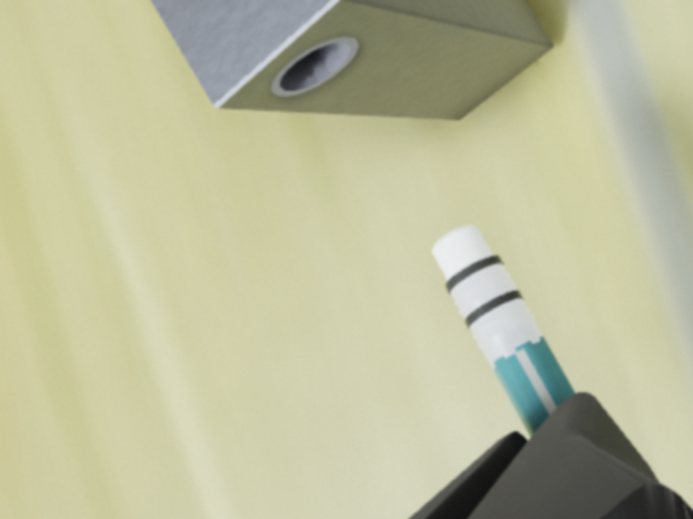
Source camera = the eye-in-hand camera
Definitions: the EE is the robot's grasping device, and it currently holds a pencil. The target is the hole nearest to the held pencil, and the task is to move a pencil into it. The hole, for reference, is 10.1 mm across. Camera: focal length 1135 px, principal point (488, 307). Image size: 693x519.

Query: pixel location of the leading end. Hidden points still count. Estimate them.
(452, 236)

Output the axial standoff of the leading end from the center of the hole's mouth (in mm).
27.0

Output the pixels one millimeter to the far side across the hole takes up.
2.9

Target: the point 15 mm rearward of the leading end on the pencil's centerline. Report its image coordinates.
(509, 337)

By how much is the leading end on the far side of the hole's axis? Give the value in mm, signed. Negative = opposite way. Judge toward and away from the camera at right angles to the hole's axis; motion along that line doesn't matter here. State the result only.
3.8

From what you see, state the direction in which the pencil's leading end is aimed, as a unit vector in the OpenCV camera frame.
[-0.48, -0.86, 0.18]

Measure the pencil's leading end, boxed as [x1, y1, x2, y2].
[430, 222, 475, 249]

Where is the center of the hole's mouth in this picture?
(315, 67)

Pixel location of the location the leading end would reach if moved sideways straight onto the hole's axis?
(424, 247)

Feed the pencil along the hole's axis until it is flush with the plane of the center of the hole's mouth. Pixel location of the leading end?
(345, 61)

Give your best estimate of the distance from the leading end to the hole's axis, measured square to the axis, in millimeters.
5.3
